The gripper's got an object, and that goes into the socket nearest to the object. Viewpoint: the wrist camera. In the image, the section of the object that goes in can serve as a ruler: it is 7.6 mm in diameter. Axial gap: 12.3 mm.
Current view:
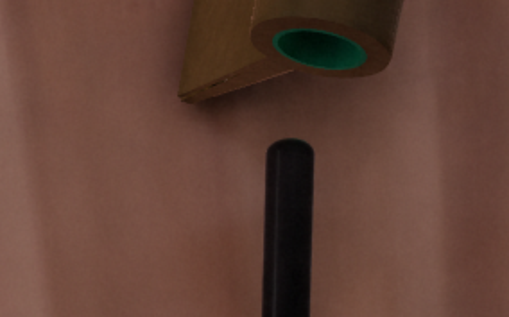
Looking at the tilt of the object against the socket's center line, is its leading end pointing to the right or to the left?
left
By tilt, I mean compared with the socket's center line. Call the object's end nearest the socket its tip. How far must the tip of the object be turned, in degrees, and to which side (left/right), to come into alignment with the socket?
10 degrees, right
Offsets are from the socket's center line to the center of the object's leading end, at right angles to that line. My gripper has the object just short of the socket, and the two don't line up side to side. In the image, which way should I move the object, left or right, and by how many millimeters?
Right, 1.6 mm
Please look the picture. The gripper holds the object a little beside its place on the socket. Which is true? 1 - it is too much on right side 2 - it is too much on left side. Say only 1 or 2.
2
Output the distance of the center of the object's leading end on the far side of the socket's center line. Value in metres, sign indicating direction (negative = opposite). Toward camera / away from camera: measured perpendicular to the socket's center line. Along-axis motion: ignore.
0.0002
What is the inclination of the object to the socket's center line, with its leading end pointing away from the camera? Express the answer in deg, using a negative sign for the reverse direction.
-4
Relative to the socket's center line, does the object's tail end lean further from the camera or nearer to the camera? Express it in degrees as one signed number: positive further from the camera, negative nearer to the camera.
4
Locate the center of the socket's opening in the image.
(319, 50)
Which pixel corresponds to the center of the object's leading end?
(290, 138)
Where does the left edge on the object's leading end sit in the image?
(266, 138)
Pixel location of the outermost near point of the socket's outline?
(323, 33)
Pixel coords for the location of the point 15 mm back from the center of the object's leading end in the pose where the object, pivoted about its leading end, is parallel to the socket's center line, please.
(269, 242)
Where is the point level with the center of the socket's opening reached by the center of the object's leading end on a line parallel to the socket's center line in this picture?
(308, 48)
